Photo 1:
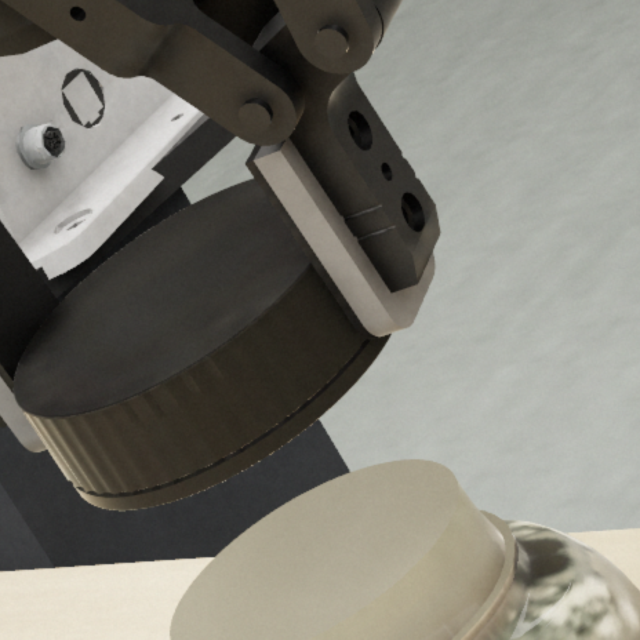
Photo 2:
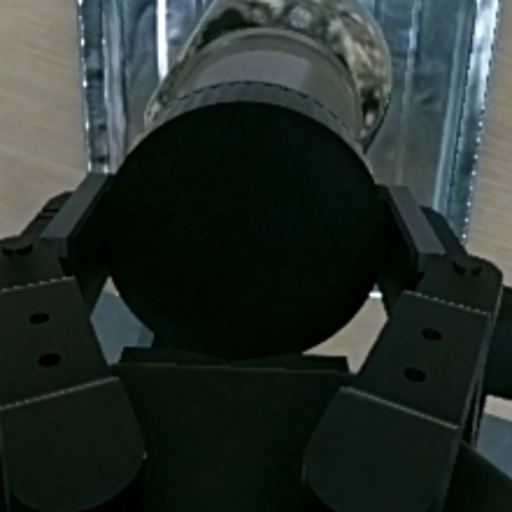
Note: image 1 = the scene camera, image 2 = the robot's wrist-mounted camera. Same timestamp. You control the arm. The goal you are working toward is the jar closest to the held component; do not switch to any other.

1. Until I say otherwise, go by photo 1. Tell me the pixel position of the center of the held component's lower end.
(237, 380)
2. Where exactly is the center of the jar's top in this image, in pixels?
(312, 558)
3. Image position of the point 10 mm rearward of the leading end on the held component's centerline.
(205, 334)
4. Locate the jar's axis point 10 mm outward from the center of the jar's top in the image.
(283, 511)
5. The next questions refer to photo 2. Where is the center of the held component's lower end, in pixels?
(247, 203)
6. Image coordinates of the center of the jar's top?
(263, 139)
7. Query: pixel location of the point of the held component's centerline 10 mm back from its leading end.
(245, 221)
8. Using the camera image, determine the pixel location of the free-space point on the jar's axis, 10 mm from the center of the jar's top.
(262, 153)
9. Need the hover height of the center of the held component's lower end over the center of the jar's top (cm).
3.36 cm
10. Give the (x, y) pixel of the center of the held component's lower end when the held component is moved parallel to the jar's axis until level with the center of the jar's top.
(251, 149)
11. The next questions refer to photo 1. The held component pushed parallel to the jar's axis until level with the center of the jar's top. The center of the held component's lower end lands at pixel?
(335, 542)
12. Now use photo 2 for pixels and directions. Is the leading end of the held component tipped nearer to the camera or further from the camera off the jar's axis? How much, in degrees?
Further, 5°
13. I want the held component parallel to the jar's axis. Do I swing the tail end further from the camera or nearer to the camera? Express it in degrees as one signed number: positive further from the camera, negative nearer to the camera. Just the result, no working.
5
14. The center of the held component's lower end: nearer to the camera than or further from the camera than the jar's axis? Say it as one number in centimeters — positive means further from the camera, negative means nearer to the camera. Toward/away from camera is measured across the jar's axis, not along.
0.33
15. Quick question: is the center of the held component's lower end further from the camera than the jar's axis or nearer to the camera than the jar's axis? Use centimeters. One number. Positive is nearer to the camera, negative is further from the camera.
-0.33
